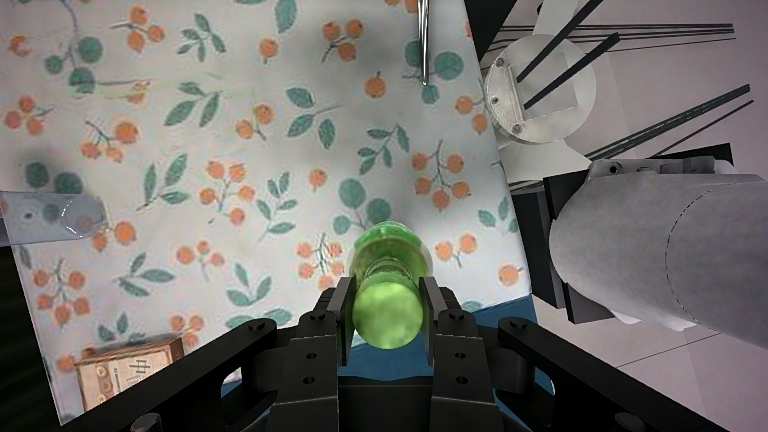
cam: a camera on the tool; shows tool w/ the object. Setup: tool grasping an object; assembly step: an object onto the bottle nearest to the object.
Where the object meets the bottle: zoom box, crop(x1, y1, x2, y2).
crop(330, 240, 440, 350)
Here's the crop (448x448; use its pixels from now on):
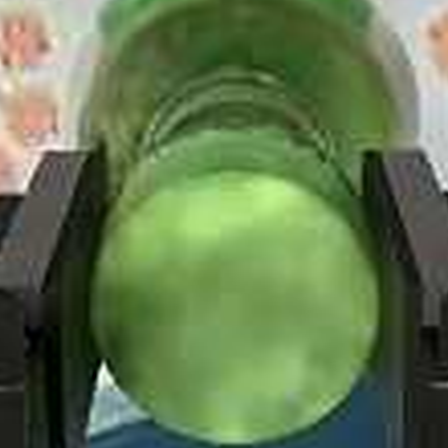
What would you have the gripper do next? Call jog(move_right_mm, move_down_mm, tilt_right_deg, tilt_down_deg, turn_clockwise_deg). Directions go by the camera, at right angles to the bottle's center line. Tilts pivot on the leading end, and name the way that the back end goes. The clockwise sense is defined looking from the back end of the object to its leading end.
jog(-0.1, -0.2, 0, -7, 0)
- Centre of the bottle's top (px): x=237, y=196
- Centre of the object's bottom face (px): x=236, y=247
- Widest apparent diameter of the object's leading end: 268 px
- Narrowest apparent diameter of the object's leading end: 254 px
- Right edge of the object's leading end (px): x=370, y=248
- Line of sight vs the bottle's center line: 13°
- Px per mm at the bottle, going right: 7.6
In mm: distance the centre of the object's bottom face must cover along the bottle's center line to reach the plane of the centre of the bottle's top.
Can't tell exactly when looking along the axis: roughly 17 to 36 mm. A side view would help.
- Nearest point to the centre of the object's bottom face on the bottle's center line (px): x=235, y=245
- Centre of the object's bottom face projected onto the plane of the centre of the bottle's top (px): x=237, y=198
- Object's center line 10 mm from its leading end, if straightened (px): x=235, y=273
